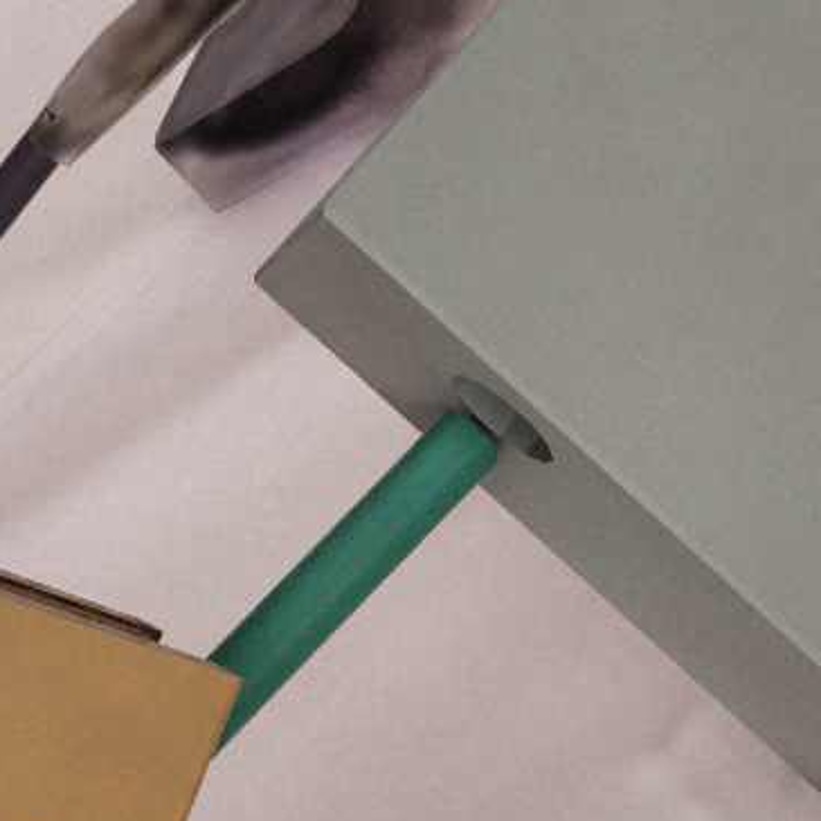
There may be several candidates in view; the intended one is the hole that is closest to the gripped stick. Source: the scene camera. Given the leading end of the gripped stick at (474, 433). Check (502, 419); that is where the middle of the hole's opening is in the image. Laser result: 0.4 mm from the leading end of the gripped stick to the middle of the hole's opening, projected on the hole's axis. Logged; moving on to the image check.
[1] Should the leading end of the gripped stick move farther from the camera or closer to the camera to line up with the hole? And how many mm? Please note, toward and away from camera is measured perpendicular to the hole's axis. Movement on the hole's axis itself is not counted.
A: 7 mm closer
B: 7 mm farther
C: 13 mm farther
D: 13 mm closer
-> A
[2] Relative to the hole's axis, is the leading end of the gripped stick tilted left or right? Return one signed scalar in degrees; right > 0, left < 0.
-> 3
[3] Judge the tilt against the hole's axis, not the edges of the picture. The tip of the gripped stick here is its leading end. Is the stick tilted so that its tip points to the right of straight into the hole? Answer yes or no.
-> yes
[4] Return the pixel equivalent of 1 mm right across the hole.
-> 15.3
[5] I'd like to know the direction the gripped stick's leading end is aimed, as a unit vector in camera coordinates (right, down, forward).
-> [0.68, -0.70, 0.22]
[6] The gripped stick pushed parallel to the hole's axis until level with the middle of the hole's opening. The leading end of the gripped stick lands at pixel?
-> (478, 429)
